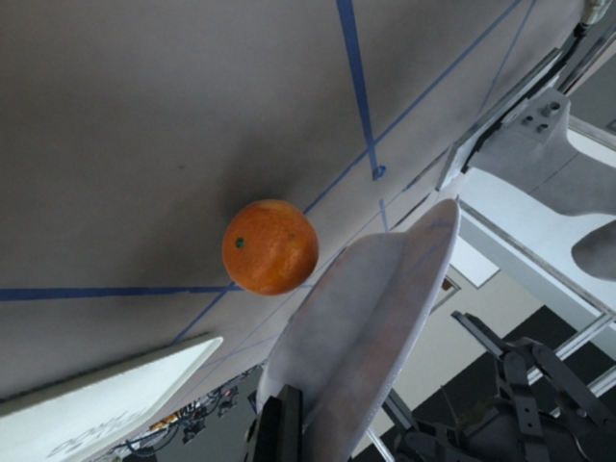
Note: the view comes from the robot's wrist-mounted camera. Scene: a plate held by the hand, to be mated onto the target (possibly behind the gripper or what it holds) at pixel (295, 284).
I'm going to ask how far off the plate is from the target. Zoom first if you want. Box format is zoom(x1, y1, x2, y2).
zoom(170, 210, 370, 410)
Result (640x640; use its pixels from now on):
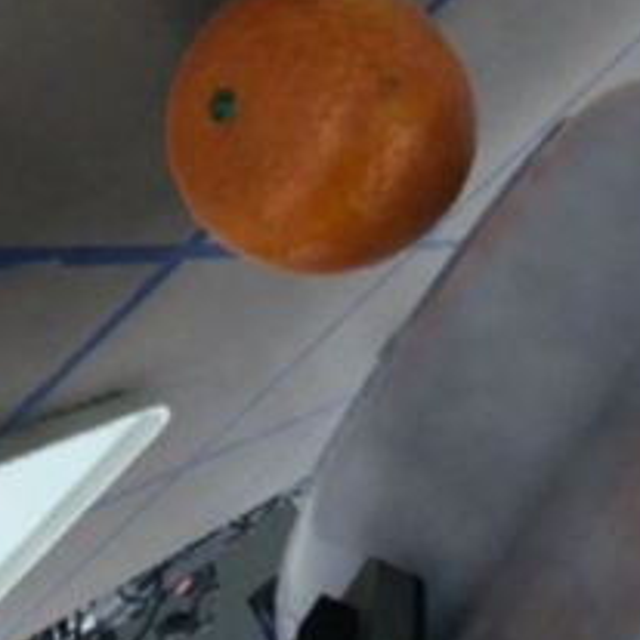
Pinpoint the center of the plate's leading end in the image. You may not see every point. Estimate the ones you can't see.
(446, 297)
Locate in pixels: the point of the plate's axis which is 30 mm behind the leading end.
(555, 379)
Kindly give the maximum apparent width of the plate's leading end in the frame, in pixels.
476 px
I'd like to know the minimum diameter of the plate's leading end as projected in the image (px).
34 px
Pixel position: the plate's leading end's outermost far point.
(452, 311)
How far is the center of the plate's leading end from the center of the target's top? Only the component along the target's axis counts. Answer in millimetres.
17.9 mm
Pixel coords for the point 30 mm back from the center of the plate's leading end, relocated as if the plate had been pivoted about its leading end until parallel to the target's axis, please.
(531, 408)
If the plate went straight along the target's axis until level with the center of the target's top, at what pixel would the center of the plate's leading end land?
(401, 238)
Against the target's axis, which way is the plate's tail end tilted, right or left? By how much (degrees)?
right, 15°
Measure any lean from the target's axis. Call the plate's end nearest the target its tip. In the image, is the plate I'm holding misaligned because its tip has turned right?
No
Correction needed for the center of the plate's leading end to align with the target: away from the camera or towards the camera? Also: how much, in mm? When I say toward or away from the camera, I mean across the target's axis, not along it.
Can't tell exactly from this view: probably between 3.0 mm towards and 10.0 mm away. I'd look again from closer, or from another side.
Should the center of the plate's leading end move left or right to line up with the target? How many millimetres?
right, 0.2 mm
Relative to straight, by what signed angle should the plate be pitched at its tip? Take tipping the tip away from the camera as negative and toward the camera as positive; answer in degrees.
-5°
